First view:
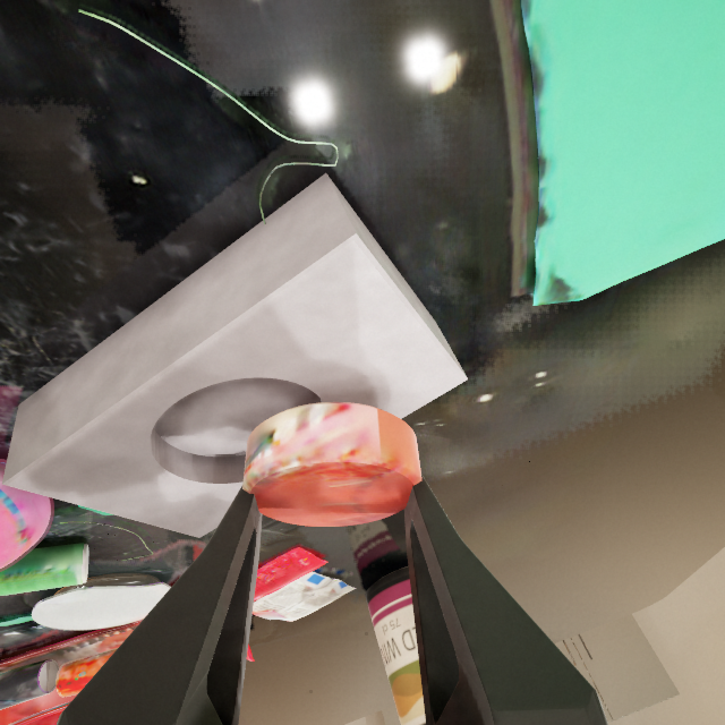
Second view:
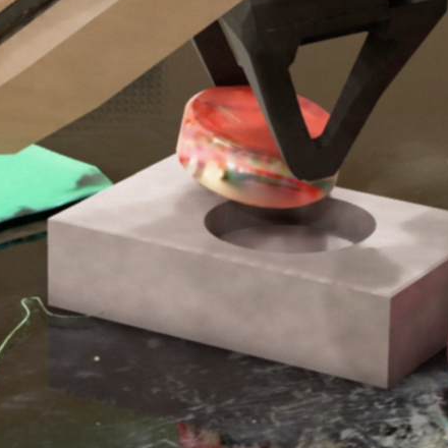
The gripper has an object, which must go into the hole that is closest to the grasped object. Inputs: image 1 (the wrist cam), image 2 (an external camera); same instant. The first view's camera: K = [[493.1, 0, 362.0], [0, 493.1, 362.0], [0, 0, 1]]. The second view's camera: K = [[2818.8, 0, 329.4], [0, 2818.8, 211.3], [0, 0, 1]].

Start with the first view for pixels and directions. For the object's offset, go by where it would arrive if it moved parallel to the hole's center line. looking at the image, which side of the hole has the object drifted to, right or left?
right
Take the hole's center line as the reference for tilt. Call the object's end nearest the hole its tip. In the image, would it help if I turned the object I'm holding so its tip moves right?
No
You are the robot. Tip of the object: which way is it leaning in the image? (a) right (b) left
a
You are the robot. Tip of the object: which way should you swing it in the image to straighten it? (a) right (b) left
b
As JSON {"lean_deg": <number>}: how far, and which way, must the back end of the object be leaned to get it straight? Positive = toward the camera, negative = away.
{"lean_deg": 5}
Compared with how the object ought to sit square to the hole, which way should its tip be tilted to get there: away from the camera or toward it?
Away from the camera
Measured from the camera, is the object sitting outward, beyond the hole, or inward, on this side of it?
Outward
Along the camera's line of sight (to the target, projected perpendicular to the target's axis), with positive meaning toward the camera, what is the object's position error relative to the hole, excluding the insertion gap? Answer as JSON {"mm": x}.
{"mm": -1.8}
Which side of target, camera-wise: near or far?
Far.
